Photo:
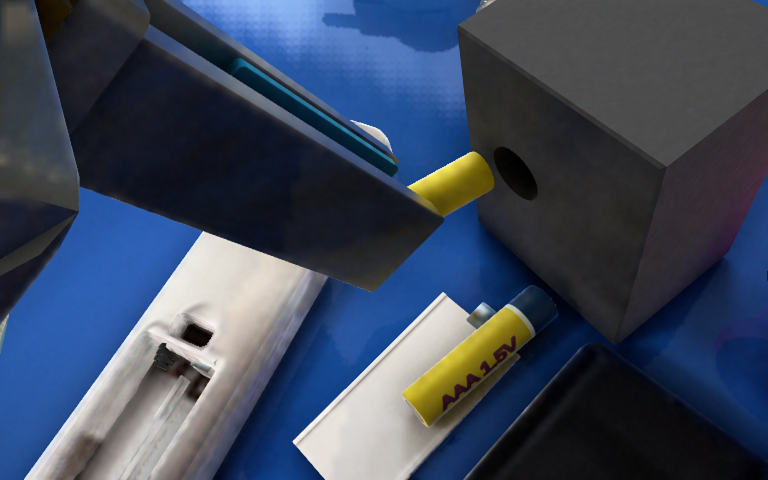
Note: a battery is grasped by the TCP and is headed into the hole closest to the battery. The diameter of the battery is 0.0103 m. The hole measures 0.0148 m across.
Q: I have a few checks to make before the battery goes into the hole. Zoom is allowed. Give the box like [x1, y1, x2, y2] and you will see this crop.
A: [390, 90, 560, 260]
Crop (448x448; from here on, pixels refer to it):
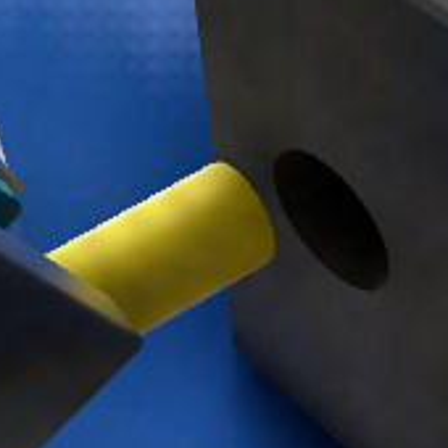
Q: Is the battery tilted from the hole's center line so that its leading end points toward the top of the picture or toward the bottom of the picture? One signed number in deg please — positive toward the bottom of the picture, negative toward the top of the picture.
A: 6.1
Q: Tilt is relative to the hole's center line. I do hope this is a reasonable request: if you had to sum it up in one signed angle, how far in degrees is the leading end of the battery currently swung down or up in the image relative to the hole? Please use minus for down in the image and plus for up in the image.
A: -6.1°
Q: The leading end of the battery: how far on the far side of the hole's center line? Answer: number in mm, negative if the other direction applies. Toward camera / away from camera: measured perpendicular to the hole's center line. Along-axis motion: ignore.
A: 4.8
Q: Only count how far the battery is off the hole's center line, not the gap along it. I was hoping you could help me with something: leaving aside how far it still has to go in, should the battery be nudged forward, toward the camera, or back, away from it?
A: forward
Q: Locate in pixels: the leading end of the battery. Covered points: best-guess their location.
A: (244, 211)
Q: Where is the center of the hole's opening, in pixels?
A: (329, 221)
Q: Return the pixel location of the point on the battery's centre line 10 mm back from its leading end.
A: (151, 262)
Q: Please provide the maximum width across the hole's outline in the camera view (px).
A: 169 px
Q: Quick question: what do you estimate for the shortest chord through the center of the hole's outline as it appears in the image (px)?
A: 71 px
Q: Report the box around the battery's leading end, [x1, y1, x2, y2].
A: [211, 159, 278, 261]
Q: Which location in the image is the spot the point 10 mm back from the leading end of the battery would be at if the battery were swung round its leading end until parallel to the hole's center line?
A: (158, 272)
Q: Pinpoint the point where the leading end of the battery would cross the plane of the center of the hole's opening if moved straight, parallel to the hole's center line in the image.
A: (277, 187)
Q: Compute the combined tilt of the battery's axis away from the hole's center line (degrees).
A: 6.1°
